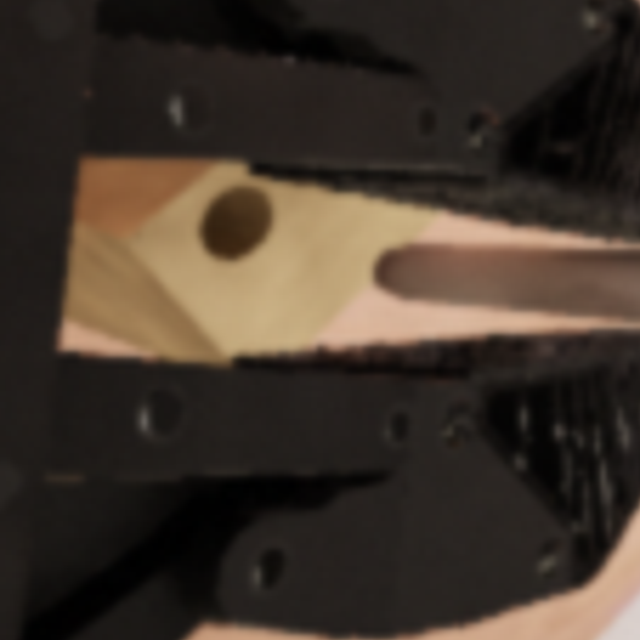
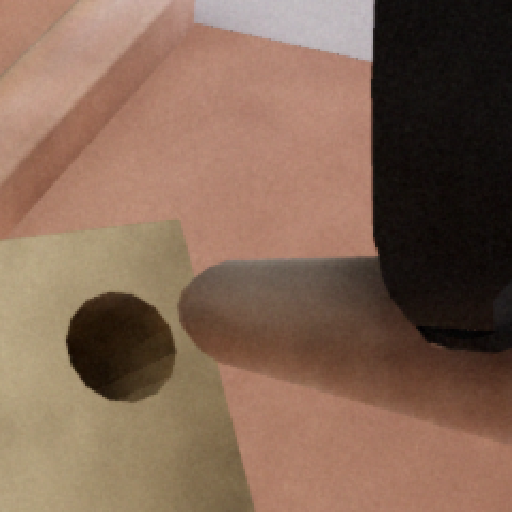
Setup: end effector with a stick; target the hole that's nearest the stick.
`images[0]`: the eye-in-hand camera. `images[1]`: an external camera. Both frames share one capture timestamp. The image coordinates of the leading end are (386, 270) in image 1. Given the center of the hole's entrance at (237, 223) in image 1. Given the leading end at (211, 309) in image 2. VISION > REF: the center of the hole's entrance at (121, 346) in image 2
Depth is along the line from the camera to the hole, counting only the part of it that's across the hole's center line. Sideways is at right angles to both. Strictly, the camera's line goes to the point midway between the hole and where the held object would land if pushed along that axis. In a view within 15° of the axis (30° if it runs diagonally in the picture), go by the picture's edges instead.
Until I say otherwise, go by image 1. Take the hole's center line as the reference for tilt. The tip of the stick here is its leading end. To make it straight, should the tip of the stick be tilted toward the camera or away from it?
The tip should be tilted 7° away from the camera.
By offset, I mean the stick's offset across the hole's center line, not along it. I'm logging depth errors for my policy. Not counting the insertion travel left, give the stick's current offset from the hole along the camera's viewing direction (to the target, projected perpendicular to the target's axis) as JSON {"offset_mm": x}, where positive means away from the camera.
{"offset_mm": 2.4}
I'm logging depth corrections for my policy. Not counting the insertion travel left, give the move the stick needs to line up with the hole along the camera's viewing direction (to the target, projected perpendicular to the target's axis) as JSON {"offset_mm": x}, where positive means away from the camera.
{"offset_mm": -2.4}
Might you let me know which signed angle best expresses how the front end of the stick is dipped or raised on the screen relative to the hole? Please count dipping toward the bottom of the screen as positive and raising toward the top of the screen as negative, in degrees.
+15°
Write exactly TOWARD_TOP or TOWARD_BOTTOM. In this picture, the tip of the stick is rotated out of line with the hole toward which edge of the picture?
TOWARD_BOTTOM
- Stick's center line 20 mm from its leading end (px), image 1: (514, 278)
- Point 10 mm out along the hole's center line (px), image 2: (156, 327)
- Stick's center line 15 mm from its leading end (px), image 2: (309, 321)
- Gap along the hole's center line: 26.4 mm
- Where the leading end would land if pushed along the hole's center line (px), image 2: (108, 363)
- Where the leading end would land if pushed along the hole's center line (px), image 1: (251, 223)
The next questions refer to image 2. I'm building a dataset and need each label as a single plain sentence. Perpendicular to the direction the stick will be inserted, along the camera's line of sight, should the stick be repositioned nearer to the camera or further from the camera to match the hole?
It should be repositioned further from the camera.
